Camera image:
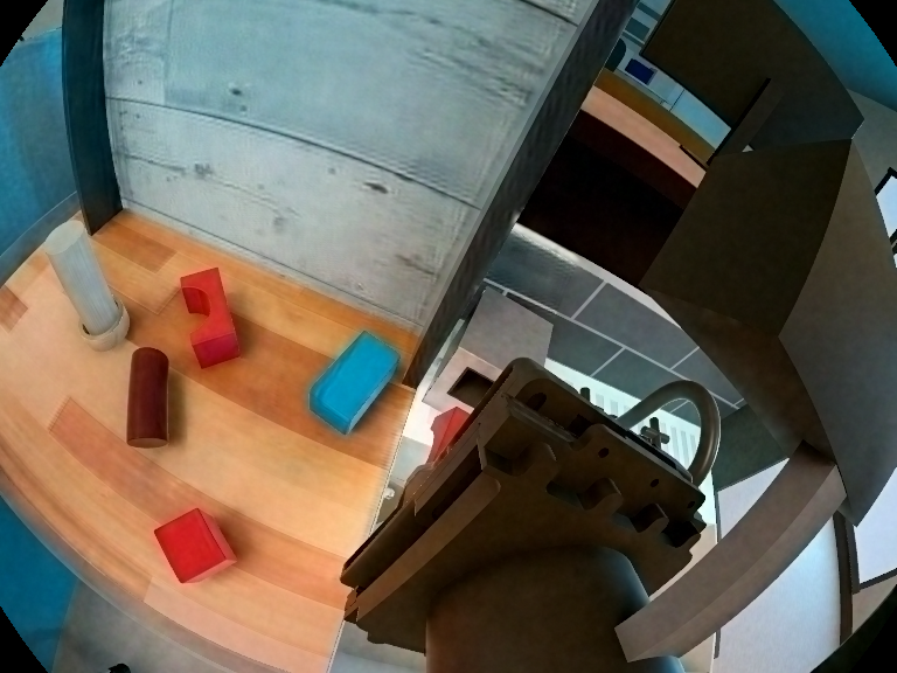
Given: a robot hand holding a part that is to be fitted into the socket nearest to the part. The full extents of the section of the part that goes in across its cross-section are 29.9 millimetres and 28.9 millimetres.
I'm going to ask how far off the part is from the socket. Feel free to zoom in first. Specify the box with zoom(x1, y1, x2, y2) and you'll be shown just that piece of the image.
zoom(410, 360, 530, 480)
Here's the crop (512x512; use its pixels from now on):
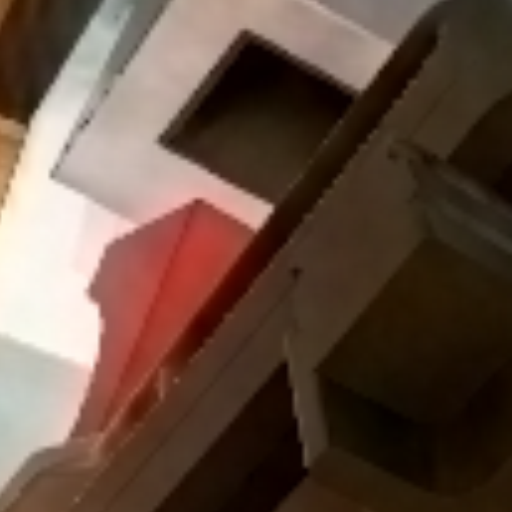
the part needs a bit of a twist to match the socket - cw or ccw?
ccw
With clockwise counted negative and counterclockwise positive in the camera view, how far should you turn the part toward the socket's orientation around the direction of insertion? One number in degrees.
+8.8°
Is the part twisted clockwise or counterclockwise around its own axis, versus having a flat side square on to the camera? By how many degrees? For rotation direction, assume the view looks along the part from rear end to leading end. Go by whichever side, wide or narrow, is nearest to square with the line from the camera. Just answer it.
22.0° clockwise
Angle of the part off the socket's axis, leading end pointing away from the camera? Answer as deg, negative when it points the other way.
-9.2
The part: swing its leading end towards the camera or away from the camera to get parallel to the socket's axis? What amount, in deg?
9.2° away
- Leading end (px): [243, 270]
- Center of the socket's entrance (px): [304, 147]
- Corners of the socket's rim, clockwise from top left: [250, 39], [453, 151], [352, 242], [168, 143]
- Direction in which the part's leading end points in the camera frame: [0.36, -0.76, 0.54]
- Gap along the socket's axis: 22 mm
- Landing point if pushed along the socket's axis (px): [293, 144]
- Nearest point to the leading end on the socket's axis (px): [256, 274]
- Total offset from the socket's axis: 2 mm
